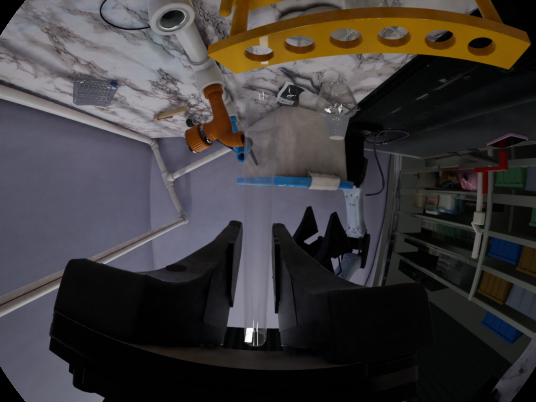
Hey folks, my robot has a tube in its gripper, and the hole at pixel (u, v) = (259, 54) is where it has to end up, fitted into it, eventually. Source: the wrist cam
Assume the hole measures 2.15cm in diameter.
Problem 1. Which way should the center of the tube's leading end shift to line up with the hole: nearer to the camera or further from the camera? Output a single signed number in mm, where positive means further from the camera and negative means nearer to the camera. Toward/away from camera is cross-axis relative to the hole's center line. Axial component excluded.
12.7

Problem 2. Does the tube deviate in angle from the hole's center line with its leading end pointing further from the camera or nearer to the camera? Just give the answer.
Nearer

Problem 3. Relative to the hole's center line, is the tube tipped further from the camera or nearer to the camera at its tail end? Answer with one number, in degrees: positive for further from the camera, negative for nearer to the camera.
9
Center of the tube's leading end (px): [262, 89]
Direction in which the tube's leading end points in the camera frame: [0.04, -0.97, -0.22]
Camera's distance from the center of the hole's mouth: 17.3 cm
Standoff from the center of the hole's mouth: 37.0 mm
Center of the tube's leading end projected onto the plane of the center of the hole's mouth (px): [265, 44]
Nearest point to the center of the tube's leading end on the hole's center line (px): [256, 96]
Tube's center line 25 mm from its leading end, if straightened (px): [260, 126]
